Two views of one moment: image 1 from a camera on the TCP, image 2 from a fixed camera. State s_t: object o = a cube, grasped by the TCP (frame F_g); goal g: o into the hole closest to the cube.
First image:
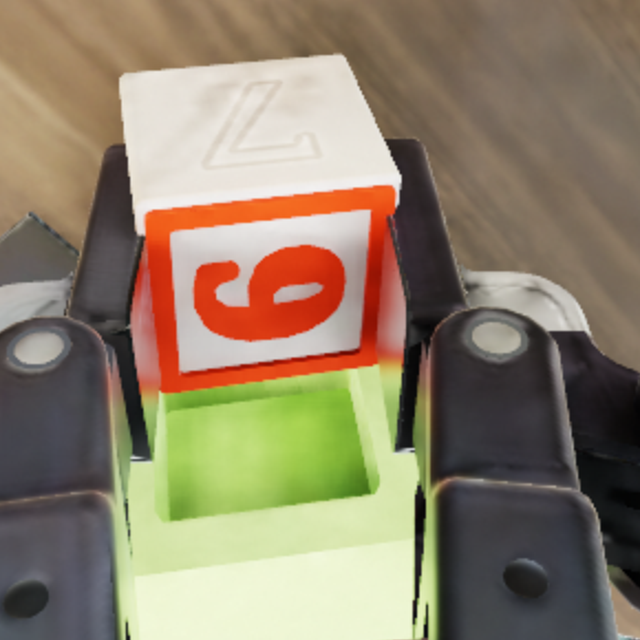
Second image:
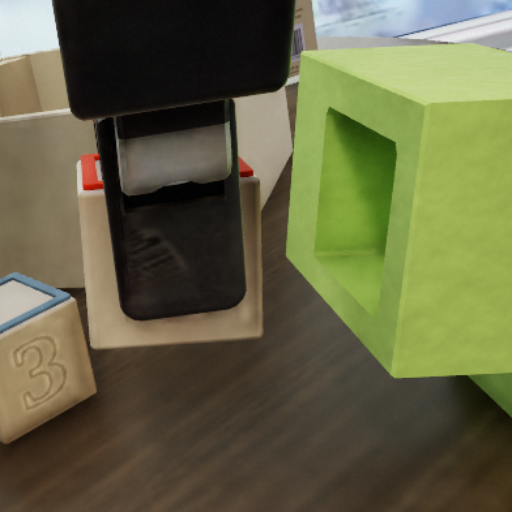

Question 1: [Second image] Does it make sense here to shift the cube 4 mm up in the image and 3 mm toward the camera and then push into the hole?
Not yet. Tilt the cube's back end 5° toward the camera, pivoting on its leading end. Twist it 4° clockwise, as seen from its back end. Then make that move, and push it straight in.
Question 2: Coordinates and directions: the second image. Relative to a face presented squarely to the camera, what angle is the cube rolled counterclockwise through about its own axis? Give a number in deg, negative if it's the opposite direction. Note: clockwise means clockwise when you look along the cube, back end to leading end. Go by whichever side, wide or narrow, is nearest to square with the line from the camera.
-17
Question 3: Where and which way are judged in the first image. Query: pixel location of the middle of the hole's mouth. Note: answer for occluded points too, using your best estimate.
[259, 417]
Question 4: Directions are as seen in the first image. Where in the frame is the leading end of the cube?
[253, 306]
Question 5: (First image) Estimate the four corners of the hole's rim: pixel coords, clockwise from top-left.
[151, 351], [347, 326], [383, 493], [155, 523]
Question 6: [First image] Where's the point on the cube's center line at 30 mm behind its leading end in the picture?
[249, 123]
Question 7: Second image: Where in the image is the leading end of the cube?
[245, 234]
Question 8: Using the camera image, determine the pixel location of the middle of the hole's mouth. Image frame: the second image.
[350, 207]
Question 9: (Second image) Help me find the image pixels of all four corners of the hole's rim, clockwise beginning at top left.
[326, 105], [398, 143], [377, 321], [313, 255]
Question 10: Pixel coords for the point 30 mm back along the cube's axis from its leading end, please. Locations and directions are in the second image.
[83, 247]
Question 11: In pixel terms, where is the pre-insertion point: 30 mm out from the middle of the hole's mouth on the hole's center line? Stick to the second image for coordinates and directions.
[186, 214]
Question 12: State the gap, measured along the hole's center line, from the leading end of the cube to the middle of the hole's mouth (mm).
19 mm
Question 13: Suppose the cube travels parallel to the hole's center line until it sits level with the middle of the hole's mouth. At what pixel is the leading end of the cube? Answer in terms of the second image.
[345, 229]
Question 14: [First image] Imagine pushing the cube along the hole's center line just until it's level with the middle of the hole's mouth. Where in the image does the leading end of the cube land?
[263, 390]
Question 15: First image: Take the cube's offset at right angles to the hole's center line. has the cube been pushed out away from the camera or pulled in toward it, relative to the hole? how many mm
pushed out away from the camera, 5 mm
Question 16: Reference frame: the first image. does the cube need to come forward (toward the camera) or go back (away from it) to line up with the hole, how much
forward, 5 mm
